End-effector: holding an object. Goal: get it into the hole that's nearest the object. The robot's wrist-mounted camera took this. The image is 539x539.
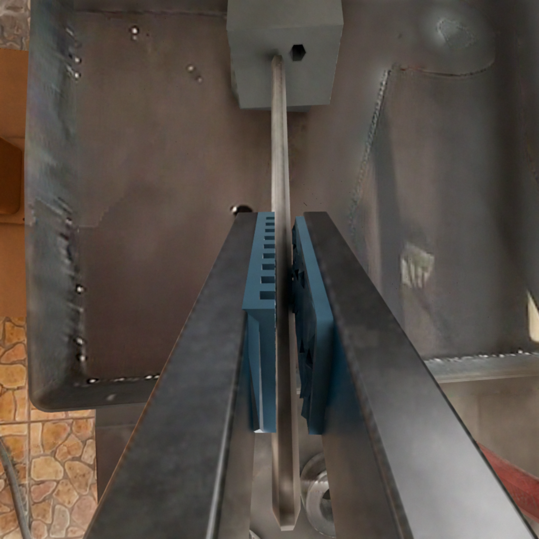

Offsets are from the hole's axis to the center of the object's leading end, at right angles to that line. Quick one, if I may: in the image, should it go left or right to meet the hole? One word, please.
right
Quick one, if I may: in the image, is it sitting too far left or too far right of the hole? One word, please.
left
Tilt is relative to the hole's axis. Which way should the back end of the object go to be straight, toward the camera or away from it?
Away from the camera, by 9°.
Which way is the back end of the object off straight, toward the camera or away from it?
Toward the camera, by 9°.
